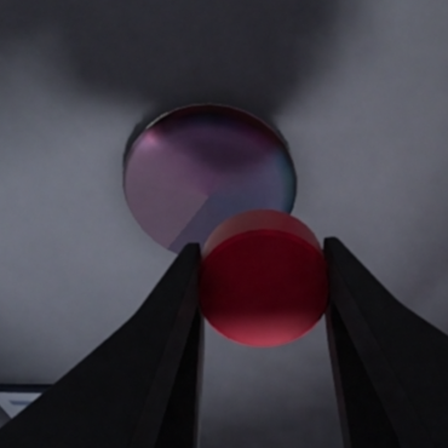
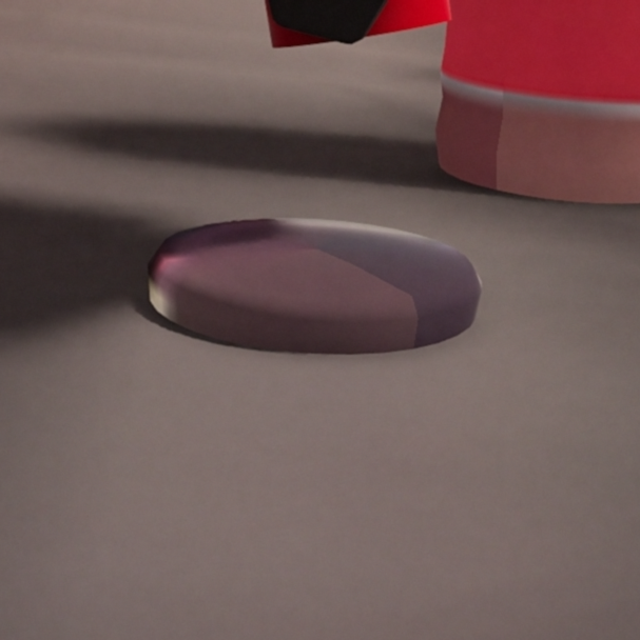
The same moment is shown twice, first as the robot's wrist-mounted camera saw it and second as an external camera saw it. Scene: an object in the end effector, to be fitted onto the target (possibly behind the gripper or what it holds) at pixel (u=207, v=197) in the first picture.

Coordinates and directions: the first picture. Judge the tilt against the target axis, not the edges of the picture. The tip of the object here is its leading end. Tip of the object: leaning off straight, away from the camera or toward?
Away

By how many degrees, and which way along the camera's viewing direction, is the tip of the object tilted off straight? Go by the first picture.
13.1° away from the camera

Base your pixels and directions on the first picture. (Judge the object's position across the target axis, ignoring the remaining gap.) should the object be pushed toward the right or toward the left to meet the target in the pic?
toward the left
